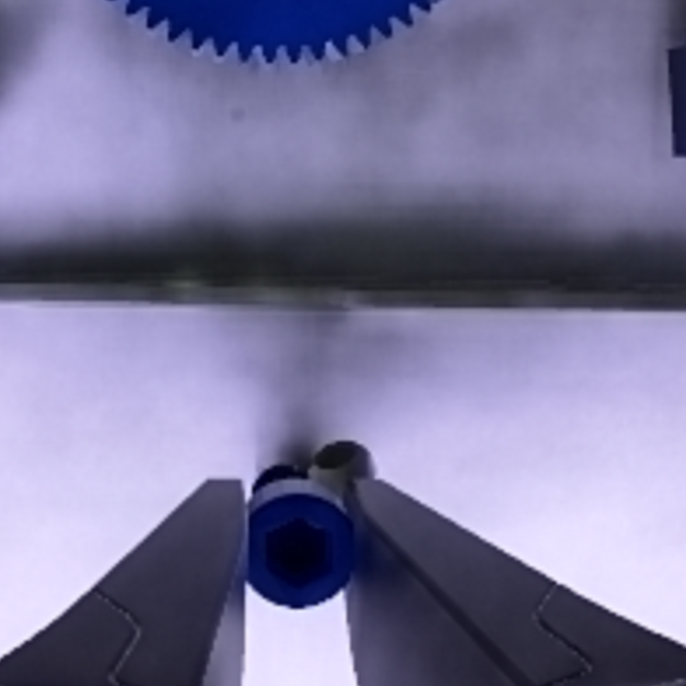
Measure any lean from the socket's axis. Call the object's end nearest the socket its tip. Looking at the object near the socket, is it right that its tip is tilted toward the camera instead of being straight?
No
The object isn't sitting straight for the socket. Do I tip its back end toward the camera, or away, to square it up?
Away
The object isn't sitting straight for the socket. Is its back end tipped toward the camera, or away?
Toward
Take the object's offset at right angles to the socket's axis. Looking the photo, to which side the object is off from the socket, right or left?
Left
